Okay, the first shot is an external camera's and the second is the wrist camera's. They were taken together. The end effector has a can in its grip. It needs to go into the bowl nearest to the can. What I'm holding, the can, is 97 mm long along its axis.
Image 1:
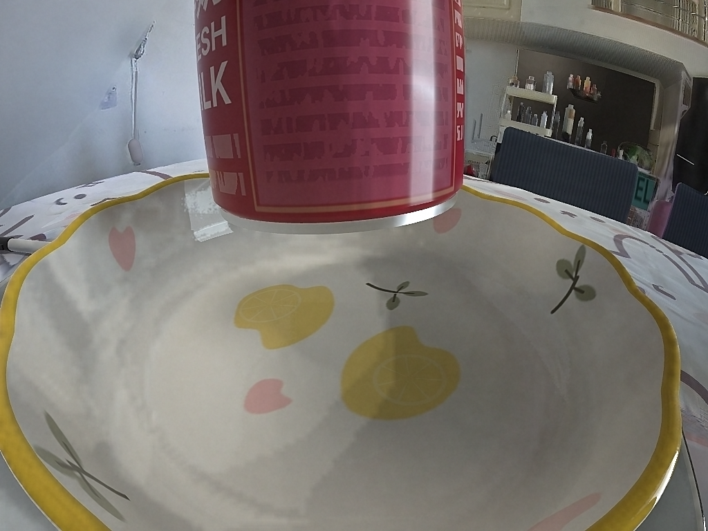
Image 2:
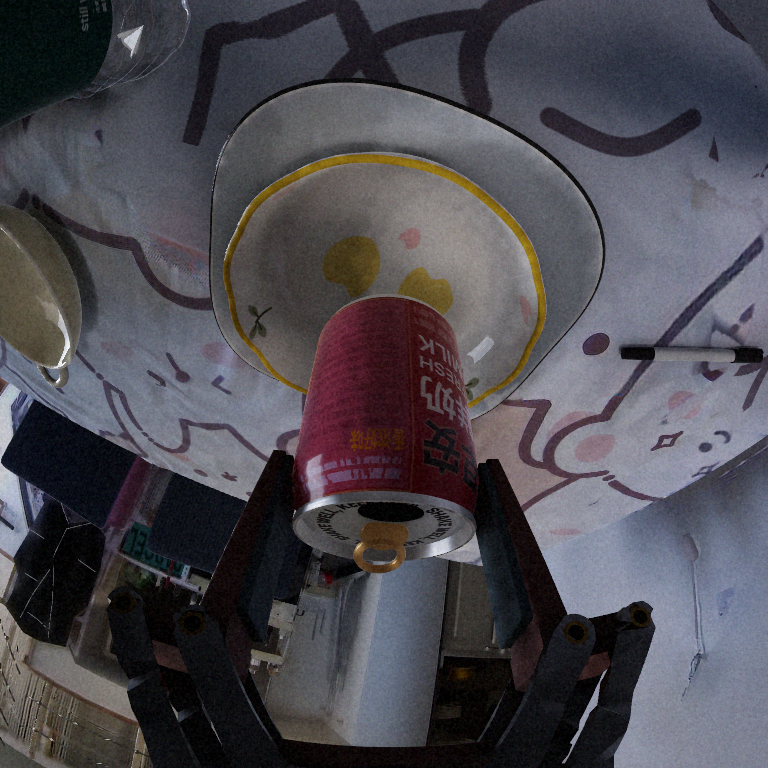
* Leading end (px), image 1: (338, 191)
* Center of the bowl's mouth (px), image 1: (346, 228)
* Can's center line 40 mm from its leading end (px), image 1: (329, 40)
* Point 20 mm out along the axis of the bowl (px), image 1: (354, 140)
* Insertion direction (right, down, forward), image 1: [-0.09, 0.89, 0.45]
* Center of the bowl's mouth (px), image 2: (377, 319)
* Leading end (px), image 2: (387, 349)
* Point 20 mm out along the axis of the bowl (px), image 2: (369, 349)
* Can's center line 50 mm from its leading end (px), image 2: (386, 439)
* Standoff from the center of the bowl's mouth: 4.7 mm
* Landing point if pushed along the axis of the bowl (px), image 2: (389, 342)
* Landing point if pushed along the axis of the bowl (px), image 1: (336, 208)

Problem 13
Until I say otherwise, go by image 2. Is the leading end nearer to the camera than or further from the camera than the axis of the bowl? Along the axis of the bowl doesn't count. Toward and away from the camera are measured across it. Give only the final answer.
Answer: Further

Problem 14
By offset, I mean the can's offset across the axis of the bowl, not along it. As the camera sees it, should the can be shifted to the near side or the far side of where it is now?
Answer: the near side

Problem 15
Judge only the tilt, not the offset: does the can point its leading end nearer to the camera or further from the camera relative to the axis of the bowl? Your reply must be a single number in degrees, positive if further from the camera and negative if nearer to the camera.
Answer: 3

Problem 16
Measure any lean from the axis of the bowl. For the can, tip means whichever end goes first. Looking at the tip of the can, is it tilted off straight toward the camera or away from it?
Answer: Away

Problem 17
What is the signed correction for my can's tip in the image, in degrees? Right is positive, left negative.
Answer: 7°

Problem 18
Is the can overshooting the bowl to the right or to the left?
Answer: right

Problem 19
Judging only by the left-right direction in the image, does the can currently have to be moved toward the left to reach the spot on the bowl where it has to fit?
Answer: Yes
